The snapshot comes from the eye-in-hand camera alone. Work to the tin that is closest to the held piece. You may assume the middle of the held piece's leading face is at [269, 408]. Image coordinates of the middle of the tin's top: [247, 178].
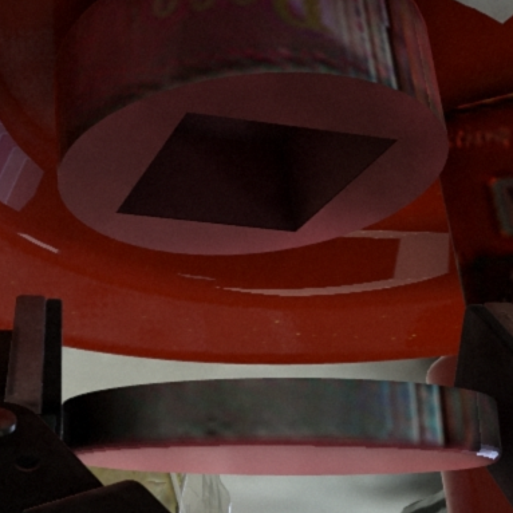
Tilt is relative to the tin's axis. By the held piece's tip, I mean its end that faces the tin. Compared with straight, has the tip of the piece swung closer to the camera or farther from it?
closer
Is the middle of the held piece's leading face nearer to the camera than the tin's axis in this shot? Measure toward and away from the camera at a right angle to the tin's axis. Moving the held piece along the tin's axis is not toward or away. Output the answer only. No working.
No
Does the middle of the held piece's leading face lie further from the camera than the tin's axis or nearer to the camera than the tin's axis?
Further
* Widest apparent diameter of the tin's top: 395 px
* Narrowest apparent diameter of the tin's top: 179 px
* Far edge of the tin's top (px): [255, 253]
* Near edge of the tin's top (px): [235, 74]
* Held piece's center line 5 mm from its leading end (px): [271, 441]
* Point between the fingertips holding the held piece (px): [253, 341]
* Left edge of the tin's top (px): [60, 199]
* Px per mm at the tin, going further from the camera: 2.7
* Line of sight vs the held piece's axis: 83°
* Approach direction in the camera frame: [0.00, -0.88, 0.47]
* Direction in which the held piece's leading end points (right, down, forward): [0.02, -0.94, 0.34]
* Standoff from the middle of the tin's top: 38.9 mm
